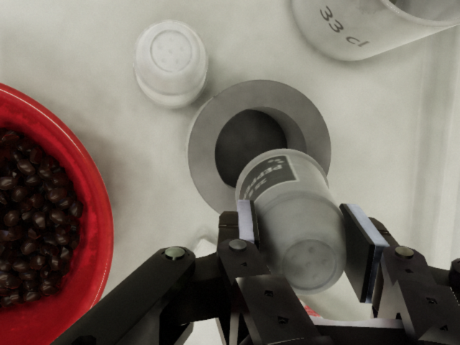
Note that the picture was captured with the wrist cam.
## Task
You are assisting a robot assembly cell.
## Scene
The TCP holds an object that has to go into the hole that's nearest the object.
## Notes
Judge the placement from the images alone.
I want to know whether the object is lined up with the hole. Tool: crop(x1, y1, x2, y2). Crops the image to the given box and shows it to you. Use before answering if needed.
crop(160, 10, 440, 290)
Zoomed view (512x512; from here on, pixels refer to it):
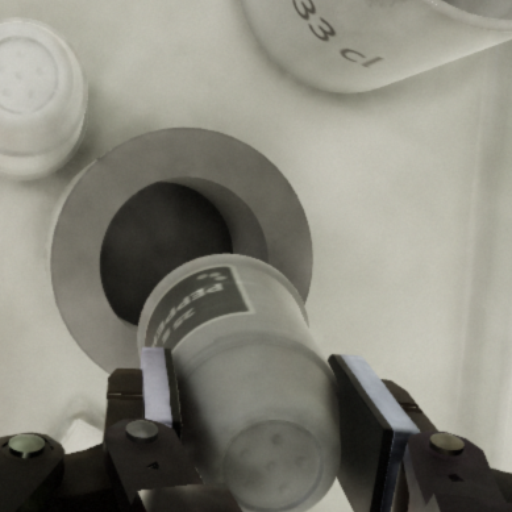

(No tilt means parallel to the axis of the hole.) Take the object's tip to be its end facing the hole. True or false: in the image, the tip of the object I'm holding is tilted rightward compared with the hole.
True

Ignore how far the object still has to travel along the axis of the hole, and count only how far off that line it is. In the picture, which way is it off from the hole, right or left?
right

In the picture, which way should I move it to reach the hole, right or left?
left

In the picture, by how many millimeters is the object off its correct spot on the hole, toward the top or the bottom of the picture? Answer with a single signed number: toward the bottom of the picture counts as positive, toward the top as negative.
+18.8 mm

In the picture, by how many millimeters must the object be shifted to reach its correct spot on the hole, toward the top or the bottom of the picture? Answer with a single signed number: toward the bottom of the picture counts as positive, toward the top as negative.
-18.8 mm

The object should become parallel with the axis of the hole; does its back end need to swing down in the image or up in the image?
up

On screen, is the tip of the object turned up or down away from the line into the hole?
up

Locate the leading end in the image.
[222, 335]

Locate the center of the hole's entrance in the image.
[185, 263]

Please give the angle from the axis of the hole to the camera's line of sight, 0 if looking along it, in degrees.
13°

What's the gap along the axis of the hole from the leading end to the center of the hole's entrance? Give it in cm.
Unclear from nearly end-on: roughly 1.00 to 3.30 cm. A look from the side would settle it.

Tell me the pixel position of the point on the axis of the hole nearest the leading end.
[197, 267]

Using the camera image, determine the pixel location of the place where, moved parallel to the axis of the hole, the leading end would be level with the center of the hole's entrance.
[209, 327]

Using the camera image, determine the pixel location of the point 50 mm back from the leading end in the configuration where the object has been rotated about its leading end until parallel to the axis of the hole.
[285, 373]

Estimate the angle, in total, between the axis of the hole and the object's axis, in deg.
13°
